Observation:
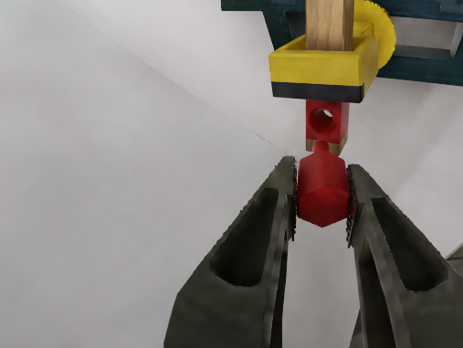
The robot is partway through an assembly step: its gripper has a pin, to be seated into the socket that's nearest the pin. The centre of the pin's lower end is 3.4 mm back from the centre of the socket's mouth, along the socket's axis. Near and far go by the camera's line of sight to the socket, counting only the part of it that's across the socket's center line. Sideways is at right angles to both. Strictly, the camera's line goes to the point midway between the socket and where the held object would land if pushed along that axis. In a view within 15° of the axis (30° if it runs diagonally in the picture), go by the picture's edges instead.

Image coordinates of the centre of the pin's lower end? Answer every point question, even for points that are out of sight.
[320, 141]
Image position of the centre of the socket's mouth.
[322, 121]
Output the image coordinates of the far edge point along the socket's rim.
[315, 130]
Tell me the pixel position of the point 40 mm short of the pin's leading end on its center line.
[322, 200]
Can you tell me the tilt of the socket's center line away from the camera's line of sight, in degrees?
32°
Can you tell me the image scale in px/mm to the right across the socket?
2.3
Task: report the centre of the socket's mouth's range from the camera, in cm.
14.5 cm
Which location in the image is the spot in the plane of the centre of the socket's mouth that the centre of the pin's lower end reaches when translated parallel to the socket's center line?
[323, 138]
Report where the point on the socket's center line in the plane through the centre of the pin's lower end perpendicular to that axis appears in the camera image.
[319, 124]
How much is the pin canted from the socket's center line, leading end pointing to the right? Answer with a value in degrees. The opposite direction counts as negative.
-16
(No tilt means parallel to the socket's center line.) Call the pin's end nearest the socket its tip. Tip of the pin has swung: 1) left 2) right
1
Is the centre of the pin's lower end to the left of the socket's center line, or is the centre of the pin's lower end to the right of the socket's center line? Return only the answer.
Right
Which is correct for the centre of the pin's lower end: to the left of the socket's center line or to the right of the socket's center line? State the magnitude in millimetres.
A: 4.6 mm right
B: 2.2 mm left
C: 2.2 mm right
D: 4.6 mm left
A
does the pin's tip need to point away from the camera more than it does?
no
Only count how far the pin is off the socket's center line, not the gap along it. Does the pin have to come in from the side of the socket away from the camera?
Yes
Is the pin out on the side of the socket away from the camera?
Yes
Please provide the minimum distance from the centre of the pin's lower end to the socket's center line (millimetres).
8.2 mm
